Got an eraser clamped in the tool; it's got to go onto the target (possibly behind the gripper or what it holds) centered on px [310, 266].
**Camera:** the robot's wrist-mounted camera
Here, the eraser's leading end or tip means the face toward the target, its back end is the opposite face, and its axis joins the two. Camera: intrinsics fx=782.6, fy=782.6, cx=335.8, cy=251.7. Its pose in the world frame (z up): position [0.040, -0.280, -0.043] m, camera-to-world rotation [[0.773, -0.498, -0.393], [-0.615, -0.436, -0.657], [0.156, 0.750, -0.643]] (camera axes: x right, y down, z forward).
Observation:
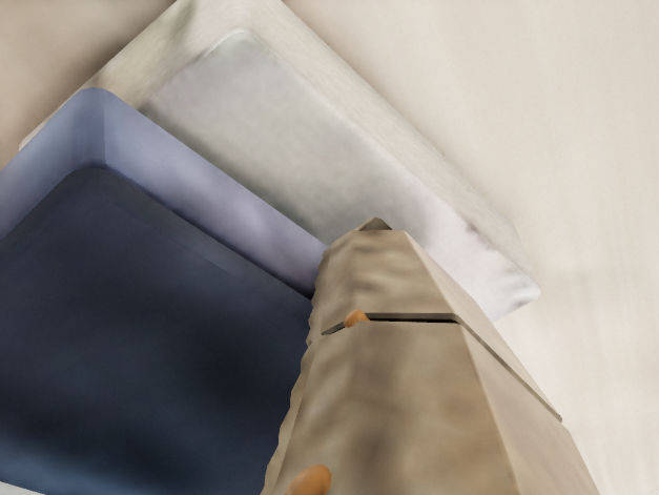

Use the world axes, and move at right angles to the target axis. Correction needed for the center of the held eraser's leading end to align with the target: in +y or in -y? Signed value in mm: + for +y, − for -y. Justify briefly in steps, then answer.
Move right ≈ 15.1 mm, along [0.80, -0.60, 0.00]
Move away from the camera ≈ -9.1 mm, along [-0.60, -0.80, 0.00]
y: 15.1 × -0.6 + -9.1 × -0.8 = -1.8 mm
So: -1.8

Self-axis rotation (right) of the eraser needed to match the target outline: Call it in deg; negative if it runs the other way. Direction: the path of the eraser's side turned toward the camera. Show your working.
Across its leading end, its midline runs from (158, 414) to (353, 260)
Matched to the target, that would run from (156, 413) to (354, 261)
So it's rolled about 1° left
So: 1

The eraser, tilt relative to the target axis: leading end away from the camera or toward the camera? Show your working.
Leading end at (250, 341)
20 mm back along its center line: (265, 418)
If it were straight, that would be at (258, 425)
The difference has a component of 5.1 px toward the camera
At about 2.5 px/mm, that's 5.1 / 2.5 = 2.0 mm
Its back end leans asin(2.0 / 20) = 6° that way, so its leading end points away from the camera
So: Away

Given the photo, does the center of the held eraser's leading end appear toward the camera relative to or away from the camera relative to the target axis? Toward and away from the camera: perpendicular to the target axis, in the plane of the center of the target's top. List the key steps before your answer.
Leading end at (250, 341), target at (310, 266)
Gap along the axis ≈ 10.8 mm
Pushed straight on, it lands at (246, 302)
Its miss has a component of 25.9 px away from the camera
Scale that way ≈ 2.83 px/mm
Offset = 25.9 / 2.83 = 9.2 mm
So: Away

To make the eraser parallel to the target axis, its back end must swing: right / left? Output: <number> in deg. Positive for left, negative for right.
4

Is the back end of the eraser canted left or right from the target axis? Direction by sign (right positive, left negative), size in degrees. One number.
4

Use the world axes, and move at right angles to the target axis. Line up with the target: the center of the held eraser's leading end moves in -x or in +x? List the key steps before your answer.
Move right ≈ 15.1 mm, along [0.80, -0.60, 0.00]
Move away from the camera ≈ -9.1 mm, along [-0.60, -0.80, 0.00]
x: 15.1 × 0.8 + -9.1 × -0.6 = 17.5 mm
So: +x

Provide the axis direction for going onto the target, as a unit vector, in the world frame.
[0.00, 0.00, -1.00]

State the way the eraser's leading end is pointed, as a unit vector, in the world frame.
[-0.12, -0.04, -0.99]

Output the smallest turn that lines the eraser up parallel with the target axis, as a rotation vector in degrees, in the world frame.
[2, -7, 0]
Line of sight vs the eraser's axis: 49°
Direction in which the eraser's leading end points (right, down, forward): [-0.23, -0.67, 0.71]
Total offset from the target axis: 17.6 mm
